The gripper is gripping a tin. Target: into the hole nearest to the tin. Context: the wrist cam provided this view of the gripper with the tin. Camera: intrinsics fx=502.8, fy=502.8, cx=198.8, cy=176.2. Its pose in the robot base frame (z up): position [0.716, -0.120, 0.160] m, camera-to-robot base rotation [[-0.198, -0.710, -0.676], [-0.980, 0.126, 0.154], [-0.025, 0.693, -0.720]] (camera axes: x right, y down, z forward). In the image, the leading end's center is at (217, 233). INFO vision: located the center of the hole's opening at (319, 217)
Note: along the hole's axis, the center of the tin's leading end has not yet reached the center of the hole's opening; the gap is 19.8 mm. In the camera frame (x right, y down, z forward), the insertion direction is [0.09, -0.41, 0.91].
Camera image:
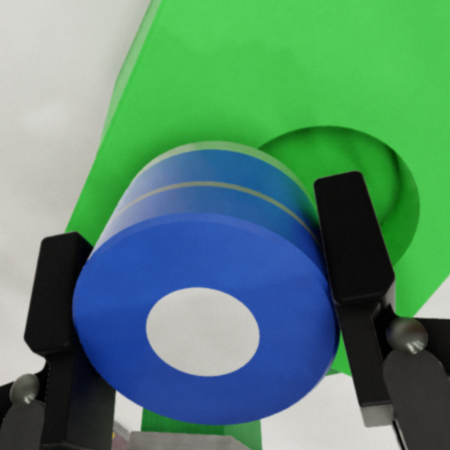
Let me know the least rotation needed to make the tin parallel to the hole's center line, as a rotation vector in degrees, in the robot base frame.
[1, 1, 0]
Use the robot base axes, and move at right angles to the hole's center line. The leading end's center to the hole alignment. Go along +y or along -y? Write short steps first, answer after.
Move right ≈ 21.0 mm, along [-0.04, -1.00, 0.02]
Move to the far side ≈ 9.2 mm, along [-0.94, 0.05, 0.34]
y: 21.0 × -1.0 + 9.2 × 0.05 = -20.5 mm
=> -y
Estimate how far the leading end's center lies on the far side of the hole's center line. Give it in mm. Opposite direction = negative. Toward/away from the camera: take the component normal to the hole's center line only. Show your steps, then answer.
Leading end at (217, 233), hole at (319, 217)
Gap along the axis ≈ 19.8 mm
Pushed straight in, it lands at (222, 188)
Its miss has a component of 36.3 px to the near side
Scale that way ≈ 3.96 px/mm
Offset = 36.3 / 3.96 = 9.2 mm
=> -9.2
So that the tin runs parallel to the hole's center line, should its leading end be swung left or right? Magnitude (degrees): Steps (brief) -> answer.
Leading end at (217, 233)
20 mm back along its center line: (206, 301)
If it were straight, that would be at (209, 300)
The difference has a component of 2.7 px left
At about 6.49 px/mm, that's 2.7 / 6.49 = 0.4 mm
Its tail end leans asin(0.4 / 20) = 1° that way, so its leading end points right
=> left, 1 degree
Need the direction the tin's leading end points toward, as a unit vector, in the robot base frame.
[-0.33, -0.02, -0.94]
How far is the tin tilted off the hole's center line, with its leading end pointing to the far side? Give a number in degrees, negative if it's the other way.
-1
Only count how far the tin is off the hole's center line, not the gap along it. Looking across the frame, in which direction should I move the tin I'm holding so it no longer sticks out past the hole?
To the right.
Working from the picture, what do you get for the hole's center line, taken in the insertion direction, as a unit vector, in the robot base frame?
[-0.34, 0.00, -0.94]
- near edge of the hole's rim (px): (315, 126)
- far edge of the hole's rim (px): (322, 296)
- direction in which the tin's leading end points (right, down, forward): [0.11, -0.42, 0.90]
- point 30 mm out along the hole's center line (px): (340, 301)
